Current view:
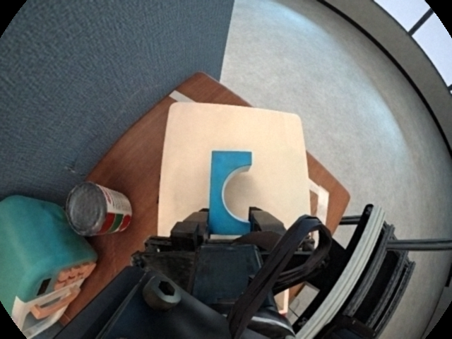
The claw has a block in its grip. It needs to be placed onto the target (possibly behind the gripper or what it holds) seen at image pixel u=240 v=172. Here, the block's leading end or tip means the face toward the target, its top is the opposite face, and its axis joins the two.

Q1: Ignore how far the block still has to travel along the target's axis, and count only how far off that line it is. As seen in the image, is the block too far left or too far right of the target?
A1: Too far left
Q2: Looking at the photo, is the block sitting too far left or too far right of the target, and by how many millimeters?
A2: Too far left, 11 mm
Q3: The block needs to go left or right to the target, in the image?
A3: Right
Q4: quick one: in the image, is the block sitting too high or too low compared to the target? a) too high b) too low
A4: b
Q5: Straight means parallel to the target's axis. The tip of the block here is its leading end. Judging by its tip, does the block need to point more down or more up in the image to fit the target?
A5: down
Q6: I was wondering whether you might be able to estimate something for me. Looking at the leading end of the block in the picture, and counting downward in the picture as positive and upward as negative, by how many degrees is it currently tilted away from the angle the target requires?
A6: -4°
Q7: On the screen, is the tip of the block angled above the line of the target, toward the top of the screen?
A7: Yes
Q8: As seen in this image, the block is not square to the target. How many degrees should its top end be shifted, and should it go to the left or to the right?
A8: 10 degrees, to the right
